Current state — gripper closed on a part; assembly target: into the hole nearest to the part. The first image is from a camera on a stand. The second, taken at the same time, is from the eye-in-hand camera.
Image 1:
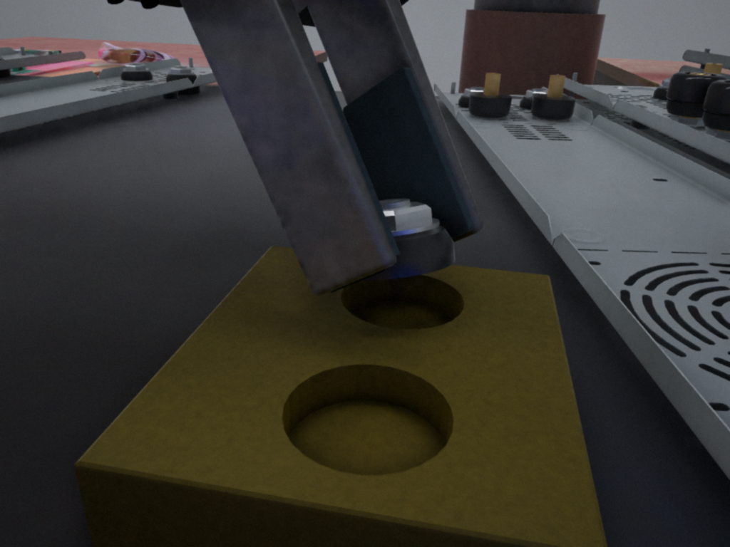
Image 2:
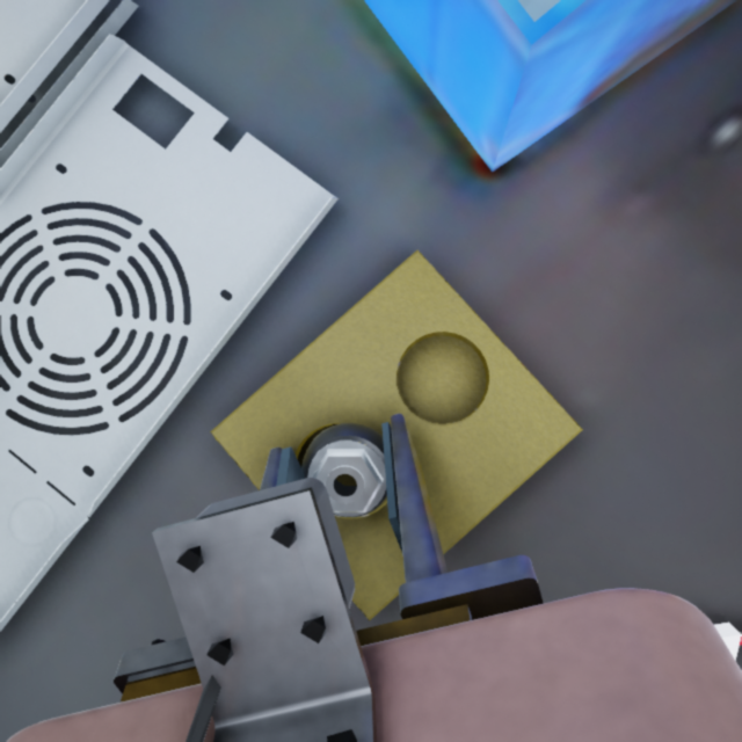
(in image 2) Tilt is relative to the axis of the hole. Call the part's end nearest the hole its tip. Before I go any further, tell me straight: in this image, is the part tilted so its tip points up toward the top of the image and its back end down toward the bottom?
Yes

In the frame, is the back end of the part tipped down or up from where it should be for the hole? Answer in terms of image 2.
down

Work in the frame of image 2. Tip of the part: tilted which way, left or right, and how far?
2° to the right

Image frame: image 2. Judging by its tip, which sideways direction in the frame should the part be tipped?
Left

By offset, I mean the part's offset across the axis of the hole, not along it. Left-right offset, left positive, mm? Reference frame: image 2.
-4.9 mm

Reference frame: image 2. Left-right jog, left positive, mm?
4.9 mm

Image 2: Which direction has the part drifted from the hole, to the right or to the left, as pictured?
It has drifted to the right.

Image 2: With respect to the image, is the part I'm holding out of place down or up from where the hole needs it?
up

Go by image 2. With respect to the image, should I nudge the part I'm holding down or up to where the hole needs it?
down

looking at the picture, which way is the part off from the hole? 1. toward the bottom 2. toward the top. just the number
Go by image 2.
2
